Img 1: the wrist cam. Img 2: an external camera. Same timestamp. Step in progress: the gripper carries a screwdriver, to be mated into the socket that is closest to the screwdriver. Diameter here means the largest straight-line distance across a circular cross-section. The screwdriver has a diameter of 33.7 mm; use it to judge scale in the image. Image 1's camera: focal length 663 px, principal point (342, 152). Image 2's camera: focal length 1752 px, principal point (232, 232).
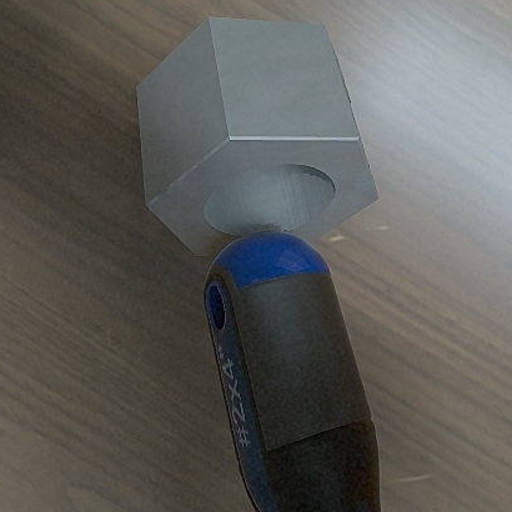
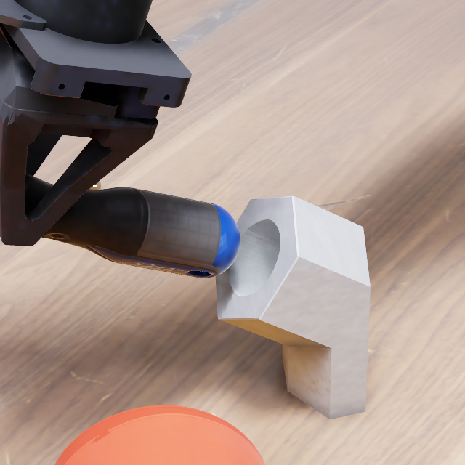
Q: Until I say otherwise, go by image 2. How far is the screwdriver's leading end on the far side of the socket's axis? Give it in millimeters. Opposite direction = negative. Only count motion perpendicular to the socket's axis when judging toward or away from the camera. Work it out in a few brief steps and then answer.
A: Image 2: leading end at (233, 245), socket at (254, 257)
Image 1: leading end at (255, 238), socket at (270, 202)
Let g be the gap along the axis, d the offset away from image 2's camera, and s the offset downward in image 2
s ≈ -1.3 mm
In image 2 it looks 10.7 mm out along the axis: 0.85 g + 0.53 d = 10.7
In image 1 it looks -5.9 mm across the axis (right is positive): -0.88 d + 0.47 s = -5.9
Solving: g = 8.8 mm, d = 6.0 mm
Final answer: 6.0

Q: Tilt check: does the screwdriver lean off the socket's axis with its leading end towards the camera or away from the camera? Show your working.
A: If it were straight, the screwdriver would be seen about 59° from end-on
It's seen about 61° from end-on
Its tail end leans 61 - 59 = 2° away from the camera, so its leading end points towards the camera
Final answer: towards
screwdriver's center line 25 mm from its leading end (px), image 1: (277, 328)
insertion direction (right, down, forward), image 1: [-0.23, -0.80, 0.55]
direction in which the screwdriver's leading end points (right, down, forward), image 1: [-0.28, -0.88, 0.39]
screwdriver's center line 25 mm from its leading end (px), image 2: (184, 236)
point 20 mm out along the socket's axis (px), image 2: (219, 242)
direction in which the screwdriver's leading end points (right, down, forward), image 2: [0.86, 0.17, 0.48]
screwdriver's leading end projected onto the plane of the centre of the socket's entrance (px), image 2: (249, 252)
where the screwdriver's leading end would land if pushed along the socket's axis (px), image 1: (250, 210)
